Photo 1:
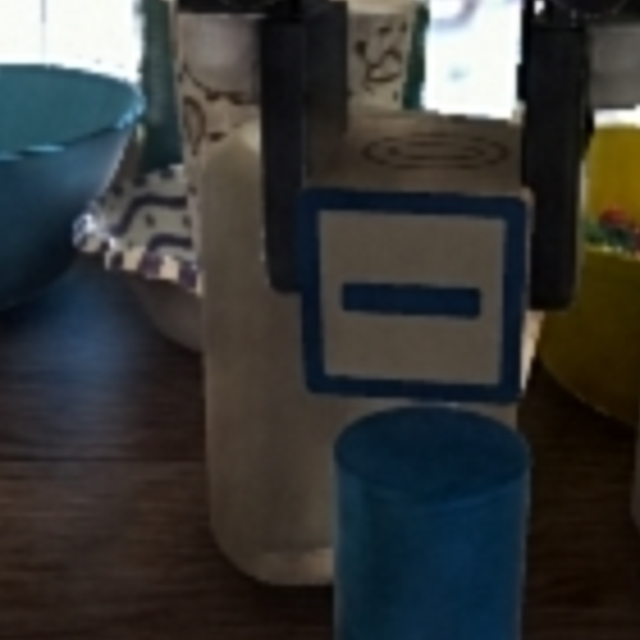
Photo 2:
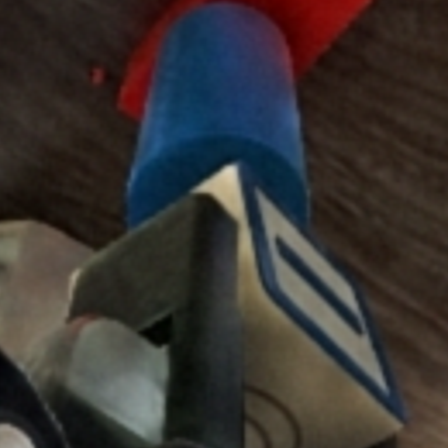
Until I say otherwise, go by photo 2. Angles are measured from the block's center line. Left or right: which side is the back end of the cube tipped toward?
Right

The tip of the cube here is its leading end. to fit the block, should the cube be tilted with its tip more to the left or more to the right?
right
